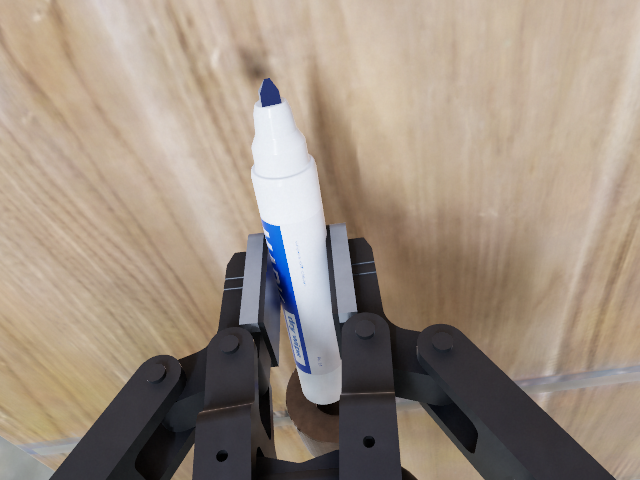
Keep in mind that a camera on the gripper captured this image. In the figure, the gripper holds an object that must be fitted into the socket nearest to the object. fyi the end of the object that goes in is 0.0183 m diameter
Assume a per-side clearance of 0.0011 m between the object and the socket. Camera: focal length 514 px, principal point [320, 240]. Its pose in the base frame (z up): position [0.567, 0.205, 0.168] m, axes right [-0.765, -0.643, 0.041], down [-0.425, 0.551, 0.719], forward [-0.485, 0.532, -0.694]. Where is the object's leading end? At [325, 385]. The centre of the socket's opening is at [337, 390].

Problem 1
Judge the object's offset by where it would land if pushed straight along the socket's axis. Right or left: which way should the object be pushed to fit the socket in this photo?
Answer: It should be pushed to the right.
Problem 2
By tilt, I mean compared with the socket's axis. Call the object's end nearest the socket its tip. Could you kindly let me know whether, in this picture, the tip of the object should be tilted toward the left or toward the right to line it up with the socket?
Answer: The tip should be tilted toward the right.
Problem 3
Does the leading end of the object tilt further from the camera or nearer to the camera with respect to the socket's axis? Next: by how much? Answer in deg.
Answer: Nearer, 9.9 degrees
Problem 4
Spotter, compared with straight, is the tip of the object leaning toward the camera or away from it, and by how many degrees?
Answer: Toward the camera, 9.9°
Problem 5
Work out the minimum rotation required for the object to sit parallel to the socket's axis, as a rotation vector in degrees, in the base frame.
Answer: [-7, -9, 4]
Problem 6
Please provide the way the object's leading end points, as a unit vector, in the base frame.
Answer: [-0.72, 0.66, 0.19]
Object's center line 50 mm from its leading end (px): [306, 285]
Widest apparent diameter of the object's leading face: 47 px
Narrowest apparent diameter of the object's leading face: 38 px
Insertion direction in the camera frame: [0.19, 0.68, 0.71]
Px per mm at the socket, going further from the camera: 2.3
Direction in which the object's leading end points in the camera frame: [0.13, 0.81, 0.57]
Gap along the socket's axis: 5.9 mm
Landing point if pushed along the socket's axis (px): [328, 392]
